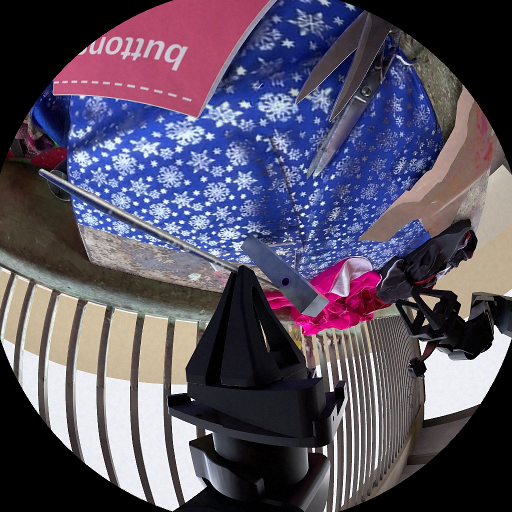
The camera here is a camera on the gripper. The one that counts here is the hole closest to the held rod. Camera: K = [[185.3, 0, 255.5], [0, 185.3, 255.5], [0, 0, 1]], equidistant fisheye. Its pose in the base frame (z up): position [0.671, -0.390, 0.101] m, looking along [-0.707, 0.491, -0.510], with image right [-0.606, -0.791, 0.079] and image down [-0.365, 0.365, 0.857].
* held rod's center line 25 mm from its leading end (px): (266, 283)
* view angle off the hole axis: 33°
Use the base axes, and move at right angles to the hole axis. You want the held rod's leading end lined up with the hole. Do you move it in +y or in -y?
-y
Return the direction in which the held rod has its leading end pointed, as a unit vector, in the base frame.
[-0.99, 0.08, -0.07]
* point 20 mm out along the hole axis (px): (274, 275)
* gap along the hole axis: 0.2 mm
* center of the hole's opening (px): (285, 281)
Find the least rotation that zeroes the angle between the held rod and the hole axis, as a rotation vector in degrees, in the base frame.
[0, 4, 5]
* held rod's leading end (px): (278, 288)
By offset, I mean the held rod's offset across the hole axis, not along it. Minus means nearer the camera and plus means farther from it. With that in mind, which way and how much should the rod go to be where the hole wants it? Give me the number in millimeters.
-3.5 mm
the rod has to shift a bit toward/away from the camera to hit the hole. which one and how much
toward, 3.5 mm
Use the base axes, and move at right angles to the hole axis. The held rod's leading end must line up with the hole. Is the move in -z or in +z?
-z
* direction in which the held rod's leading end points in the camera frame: [0.53, 0.33, 0.78]
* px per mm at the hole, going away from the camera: 0.9
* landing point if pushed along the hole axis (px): (278, 288)
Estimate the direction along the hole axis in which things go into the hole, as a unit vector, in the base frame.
[-1.00, 0.00, 0.00]
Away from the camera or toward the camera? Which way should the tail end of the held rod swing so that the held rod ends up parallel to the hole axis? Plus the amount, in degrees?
away, 6°
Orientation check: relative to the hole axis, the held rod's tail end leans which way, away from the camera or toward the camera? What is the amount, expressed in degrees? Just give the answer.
toward, 6°
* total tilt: 6°
